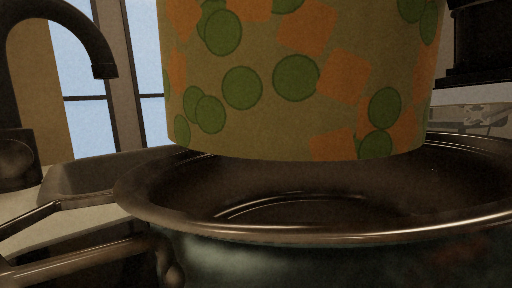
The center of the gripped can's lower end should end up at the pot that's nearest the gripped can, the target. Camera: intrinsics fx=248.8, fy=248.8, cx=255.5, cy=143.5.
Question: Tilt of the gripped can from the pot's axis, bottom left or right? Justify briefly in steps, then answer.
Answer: Bottom at x=288, y=128
30 mm back along its center line: x=290, y=13
If it were straight, that would be at x=279, y=17
The difference has a component of 11.7 px right
At about 3.85 px/mm, that's 11.7 / 3.85 = 3.0 mm
Its upper end leans asin(3.0 / 30) = 6° that way, so its bottom points left
So: Left
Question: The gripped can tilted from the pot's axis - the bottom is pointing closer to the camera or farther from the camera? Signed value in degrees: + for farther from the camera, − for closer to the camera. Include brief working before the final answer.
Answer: Bottom at x=288, y=128
30 mm back along its center line: x=290, y=13
If it were straight, that would be at x=279, y=17
The difference has a component of 3.3 px closer to the camera
At about 1.36 px/mm, that's 3.3 / 1.36 = 2.4 mm
Its upper end leans asin(2.4 / 30) = 5° that way, so its bottom points farther from the camera
So: 5
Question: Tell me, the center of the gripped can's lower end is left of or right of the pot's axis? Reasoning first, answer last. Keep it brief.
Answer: Bottom at x=288, y=128, pot at x=305, y=149
Gap along the axis ≈ 6.6 mm
Pushed straight in, it lands at x=289, y=151
Its miss has a component of 16.0 px left
Scale that way ≈ 3.47 px/mm
Offset = 16.0 / 3.47 = 4.6 mm
So: Left
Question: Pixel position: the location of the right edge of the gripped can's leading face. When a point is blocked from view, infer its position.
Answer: x=410, y=130
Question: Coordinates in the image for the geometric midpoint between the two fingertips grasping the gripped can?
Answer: x=402, y=30
